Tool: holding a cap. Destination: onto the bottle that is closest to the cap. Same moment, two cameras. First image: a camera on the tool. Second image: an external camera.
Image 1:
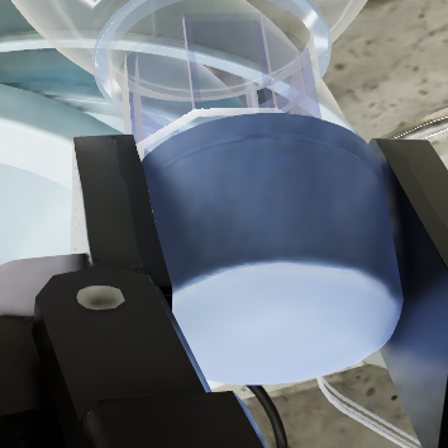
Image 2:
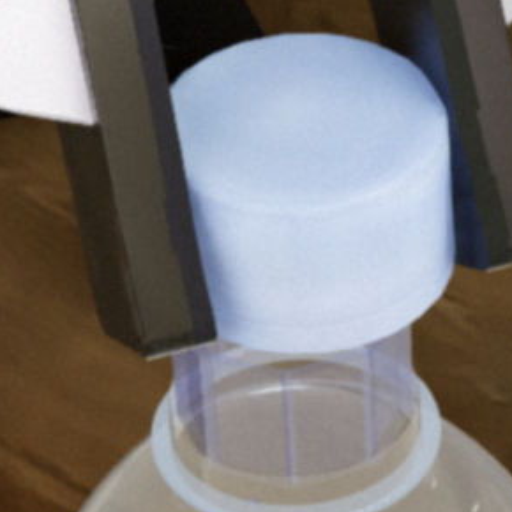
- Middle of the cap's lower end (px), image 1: (254, 188)
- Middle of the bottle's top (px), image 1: (226, 168)
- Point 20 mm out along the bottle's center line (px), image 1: (245, 313)
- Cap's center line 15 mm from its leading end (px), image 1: (267, 300)
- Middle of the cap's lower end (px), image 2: (308, 258)
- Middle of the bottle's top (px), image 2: (288, 302)
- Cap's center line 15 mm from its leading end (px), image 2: (301, 143)
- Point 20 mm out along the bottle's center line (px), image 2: (279, 144)
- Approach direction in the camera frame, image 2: [-0.01, 0.77, 0.64]
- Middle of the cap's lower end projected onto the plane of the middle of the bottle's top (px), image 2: (310, 288)
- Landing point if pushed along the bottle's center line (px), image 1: (250, 161)
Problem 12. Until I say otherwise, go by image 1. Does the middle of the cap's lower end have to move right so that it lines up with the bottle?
No
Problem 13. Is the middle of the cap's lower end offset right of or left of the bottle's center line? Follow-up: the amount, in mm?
Right, 3 mm
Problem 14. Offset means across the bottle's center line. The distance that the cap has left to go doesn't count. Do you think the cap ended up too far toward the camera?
Yes
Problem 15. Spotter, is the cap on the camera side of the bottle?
Yes
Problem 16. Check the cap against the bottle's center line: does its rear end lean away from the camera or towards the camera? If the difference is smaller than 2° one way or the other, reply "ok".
ok
